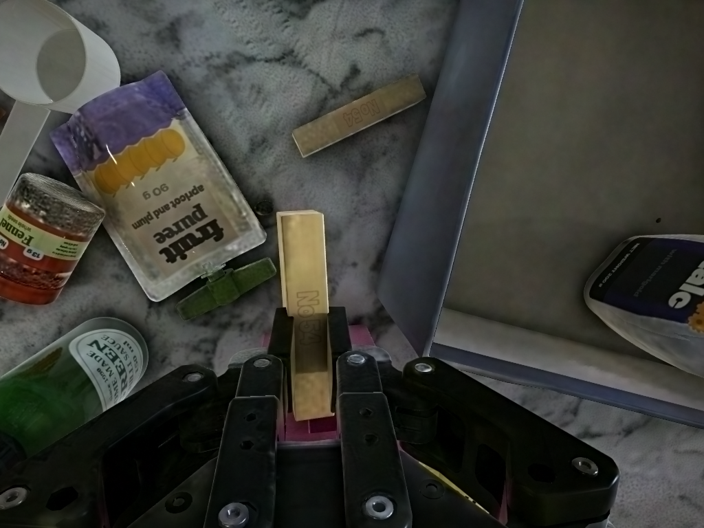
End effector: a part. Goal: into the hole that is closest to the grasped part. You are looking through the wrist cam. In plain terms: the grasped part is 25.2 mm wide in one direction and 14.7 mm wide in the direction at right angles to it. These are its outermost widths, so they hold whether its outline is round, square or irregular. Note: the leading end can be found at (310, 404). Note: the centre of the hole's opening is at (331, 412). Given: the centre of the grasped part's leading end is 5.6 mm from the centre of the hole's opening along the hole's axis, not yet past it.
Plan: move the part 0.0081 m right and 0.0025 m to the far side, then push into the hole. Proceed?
Not yet. Roll the part 6 deg clockwise, as seen from its tail end. Then make that move, and slide it straight in.
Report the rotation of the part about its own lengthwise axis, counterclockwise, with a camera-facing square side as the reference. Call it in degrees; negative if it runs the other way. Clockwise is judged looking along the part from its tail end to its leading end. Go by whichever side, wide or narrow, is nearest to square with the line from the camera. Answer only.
6
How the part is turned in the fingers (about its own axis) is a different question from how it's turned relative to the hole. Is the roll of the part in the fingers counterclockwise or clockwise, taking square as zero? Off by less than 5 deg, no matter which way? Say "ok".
counterclockwise
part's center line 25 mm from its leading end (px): (306, 343)
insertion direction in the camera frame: [0.06, 0.98, 0.17]
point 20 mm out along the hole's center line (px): (328, 365)
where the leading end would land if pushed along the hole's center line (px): (311, 417)
